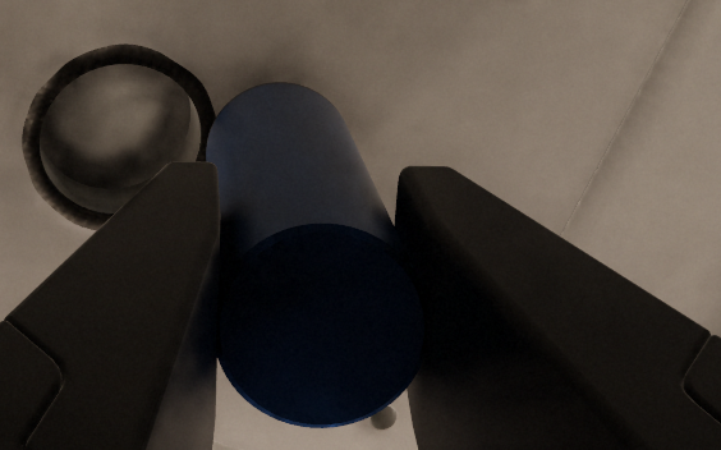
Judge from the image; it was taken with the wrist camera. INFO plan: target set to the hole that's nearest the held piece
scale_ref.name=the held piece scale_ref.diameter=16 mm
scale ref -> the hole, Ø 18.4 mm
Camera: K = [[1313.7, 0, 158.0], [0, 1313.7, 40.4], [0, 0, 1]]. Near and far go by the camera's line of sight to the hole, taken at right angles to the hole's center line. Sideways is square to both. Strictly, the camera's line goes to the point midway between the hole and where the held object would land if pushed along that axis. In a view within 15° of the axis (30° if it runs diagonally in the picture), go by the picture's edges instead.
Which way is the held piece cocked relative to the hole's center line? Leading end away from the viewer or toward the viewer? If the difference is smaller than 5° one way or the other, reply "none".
Away

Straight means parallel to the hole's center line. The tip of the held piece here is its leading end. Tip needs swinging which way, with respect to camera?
Toward the camera.

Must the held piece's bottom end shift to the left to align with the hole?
Yes

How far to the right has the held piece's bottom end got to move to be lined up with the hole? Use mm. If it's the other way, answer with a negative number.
-16
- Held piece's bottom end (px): (278, 151)
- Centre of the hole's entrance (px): (121, 141)
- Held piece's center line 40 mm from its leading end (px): (310, 283)
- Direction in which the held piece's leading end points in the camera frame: [0.03, -0.18, 0.98]
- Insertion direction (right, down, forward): [-0.14, -0.30, 0.94]
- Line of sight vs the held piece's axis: 15.7°
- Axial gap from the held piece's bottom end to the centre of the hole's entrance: 7 mm
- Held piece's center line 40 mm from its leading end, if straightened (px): (390, 336)
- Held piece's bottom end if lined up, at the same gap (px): (128, 165)
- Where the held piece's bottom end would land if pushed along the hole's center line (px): (264, 128)
